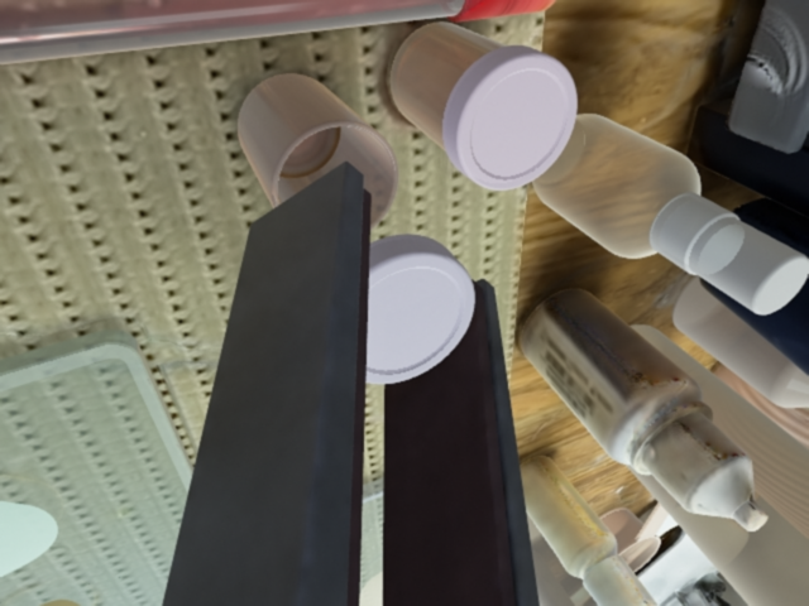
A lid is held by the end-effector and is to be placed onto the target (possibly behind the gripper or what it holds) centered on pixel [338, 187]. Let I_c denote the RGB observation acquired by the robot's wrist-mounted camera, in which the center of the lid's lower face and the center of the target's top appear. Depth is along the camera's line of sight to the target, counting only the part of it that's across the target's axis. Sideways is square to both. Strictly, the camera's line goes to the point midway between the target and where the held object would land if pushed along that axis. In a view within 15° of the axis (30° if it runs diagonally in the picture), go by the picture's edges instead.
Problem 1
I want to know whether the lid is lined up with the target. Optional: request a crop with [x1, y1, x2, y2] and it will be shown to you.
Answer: [200, 100, 560, 460]
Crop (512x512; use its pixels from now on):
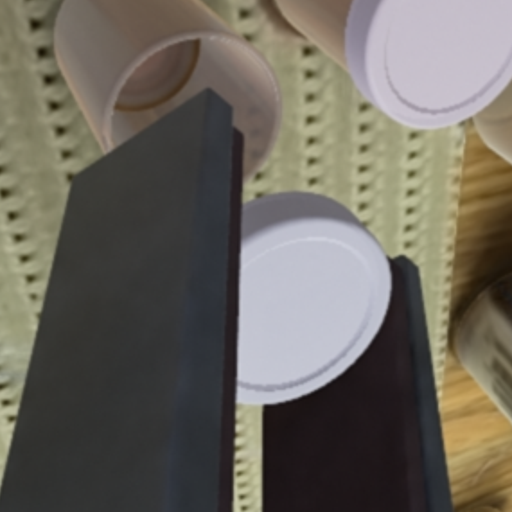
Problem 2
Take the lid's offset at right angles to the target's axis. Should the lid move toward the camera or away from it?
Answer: toward
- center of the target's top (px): x=197, y=124
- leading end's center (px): x=272, y=288
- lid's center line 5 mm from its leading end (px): x=291, y=315
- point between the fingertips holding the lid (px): x=257, y=231
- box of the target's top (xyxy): [104, 31, 283, 208]
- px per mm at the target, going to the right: 8.9
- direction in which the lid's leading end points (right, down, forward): [-0.41, -0.54, 0.74]
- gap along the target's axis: 16.9 mm
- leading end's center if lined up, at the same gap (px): x=251, y=193
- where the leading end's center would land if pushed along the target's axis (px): x=219, y=213
